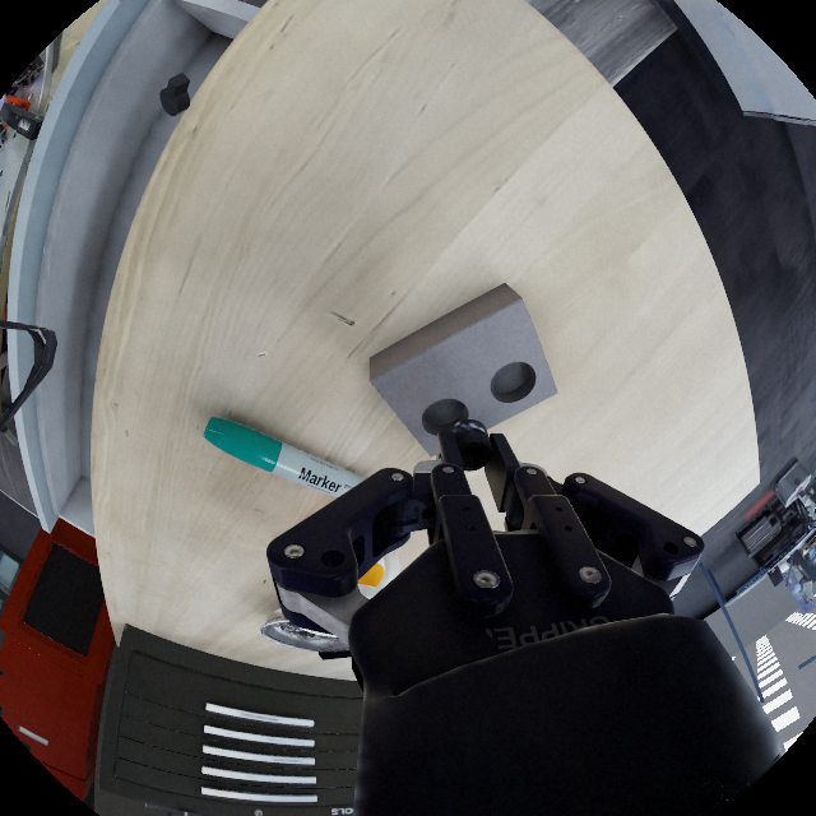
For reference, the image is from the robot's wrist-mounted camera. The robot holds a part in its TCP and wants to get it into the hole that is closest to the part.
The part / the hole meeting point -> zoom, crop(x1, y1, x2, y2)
crop(380, 330, 520, 470)
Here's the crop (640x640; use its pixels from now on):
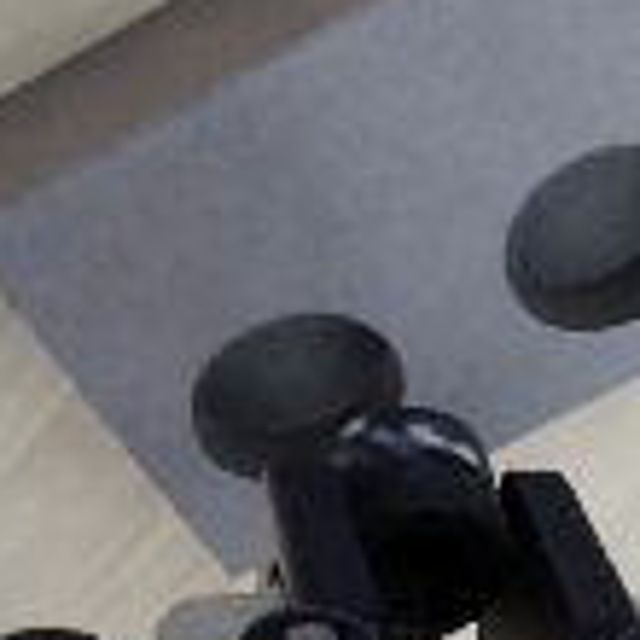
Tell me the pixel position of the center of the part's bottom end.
(401,481)
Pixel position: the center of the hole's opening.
(298,402)
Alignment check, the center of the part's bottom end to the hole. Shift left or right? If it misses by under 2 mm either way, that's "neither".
Left
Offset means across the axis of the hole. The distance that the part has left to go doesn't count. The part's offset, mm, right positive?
9 mm
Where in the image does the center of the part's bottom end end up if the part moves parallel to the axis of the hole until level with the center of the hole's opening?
(370,390)
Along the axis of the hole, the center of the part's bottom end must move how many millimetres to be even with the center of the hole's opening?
16 mm
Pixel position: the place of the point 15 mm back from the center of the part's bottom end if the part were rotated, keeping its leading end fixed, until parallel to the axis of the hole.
(432,575)
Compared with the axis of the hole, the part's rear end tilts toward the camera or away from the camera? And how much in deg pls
Toward, 7 deg
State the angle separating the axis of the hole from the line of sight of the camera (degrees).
40 deg
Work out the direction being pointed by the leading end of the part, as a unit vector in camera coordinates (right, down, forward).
[0.03, -0.53, 0.85]
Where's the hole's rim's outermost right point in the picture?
(403,368)
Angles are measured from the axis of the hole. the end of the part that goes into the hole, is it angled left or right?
right
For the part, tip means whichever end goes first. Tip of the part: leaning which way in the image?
Right
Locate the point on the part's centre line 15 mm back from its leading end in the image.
(416,567)
